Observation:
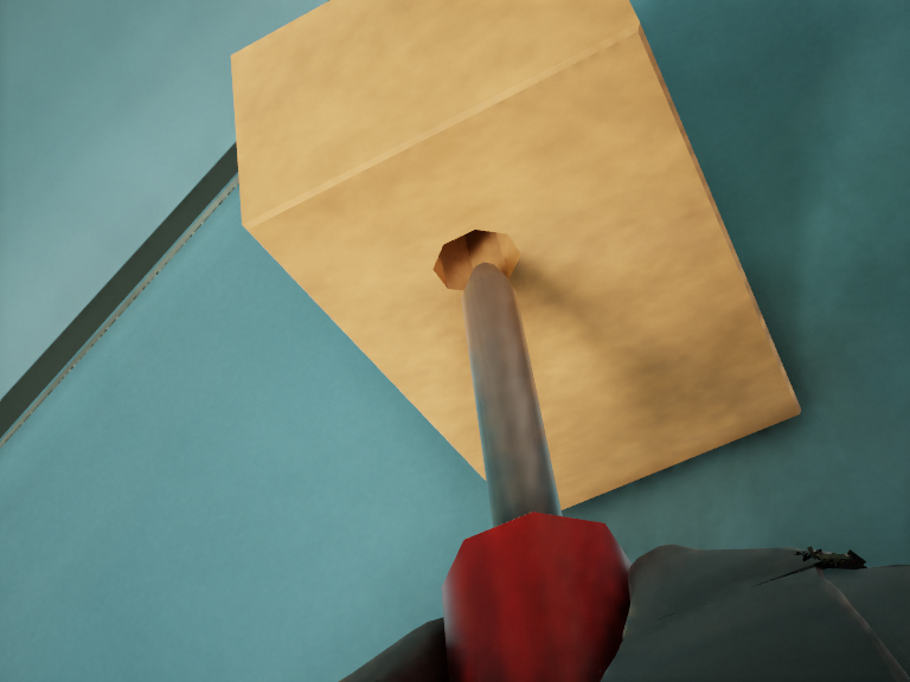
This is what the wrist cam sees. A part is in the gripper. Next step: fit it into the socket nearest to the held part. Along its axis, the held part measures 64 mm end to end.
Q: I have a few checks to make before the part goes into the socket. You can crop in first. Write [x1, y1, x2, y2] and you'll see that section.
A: [270, 130, 670, 530]
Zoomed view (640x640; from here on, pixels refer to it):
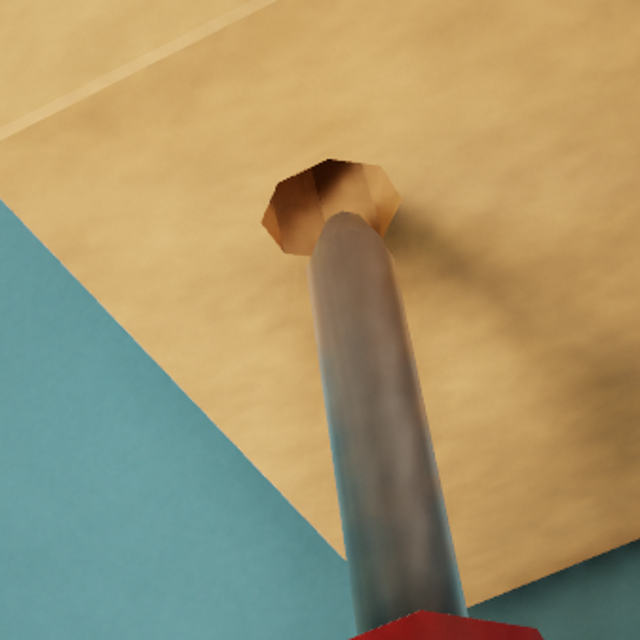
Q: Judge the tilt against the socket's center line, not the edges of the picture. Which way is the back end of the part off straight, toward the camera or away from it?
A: Toward the camera, by 11°.
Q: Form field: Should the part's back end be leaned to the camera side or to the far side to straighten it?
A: The back end should be leaned 11° to the far side.
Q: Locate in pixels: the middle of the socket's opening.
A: (331, 210)
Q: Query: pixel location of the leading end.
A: (343, 226)
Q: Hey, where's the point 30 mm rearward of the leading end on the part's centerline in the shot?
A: (404, 579)
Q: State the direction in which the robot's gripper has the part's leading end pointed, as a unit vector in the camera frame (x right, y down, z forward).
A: [-0.08, -0.63, 0.77]
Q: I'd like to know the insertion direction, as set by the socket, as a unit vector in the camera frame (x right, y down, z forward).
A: [-0.17, -0.75, 0.64]
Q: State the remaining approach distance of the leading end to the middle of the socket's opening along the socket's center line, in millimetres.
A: 1.5 mm
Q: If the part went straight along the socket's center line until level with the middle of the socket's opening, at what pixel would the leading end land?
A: (339, 209)
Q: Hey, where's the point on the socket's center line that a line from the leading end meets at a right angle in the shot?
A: (336, 227)
